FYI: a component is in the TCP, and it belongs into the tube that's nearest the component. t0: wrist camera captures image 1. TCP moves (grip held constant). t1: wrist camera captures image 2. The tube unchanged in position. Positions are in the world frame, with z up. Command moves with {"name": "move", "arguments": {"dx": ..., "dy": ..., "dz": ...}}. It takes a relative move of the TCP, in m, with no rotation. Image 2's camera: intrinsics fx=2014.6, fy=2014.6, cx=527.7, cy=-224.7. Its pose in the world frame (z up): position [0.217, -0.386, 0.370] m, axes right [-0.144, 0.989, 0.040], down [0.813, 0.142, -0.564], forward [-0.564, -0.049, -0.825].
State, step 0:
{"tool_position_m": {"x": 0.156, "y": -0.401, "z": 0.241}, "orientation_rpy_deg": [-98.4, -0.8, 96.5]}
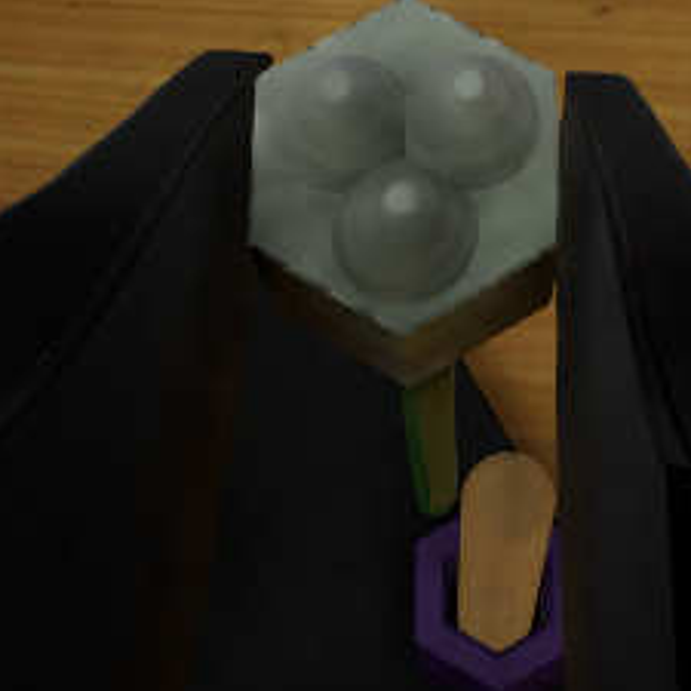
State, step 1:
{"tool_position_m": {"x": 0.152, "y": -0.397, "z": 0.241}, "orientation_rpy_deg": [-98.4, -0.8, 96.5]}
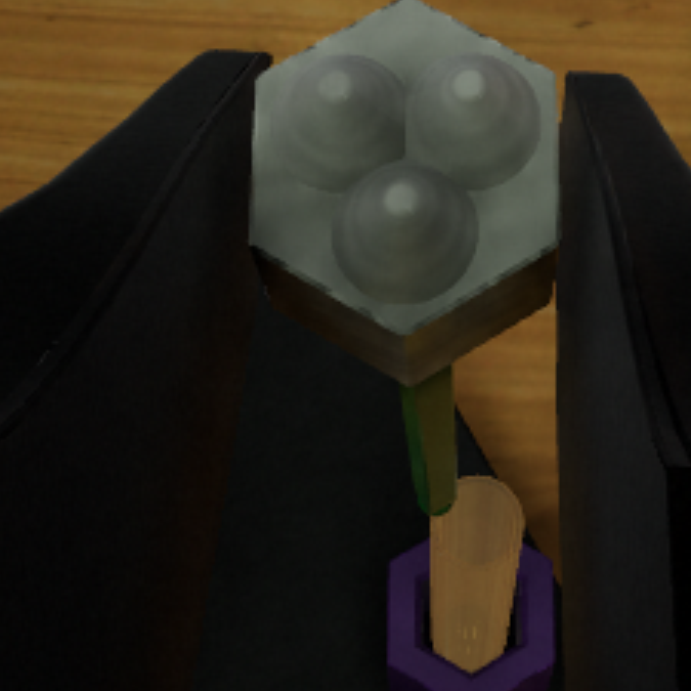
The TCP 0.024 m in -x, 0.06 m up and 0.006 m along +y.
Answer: {"name": "move", "arguments": {"dx": -0.024, "dy": 0.006, "dz": 0.060}}

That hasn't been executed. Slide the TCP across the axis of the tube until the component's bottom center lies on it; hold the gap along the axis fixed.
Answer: {"name": "move", "arguments": {"dx": -0.004, "dy": 0.005, "dz": 0.000}}

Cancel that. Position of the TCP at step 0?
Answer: {"x": 0.156, "y": -0.401, "z": 0.241}
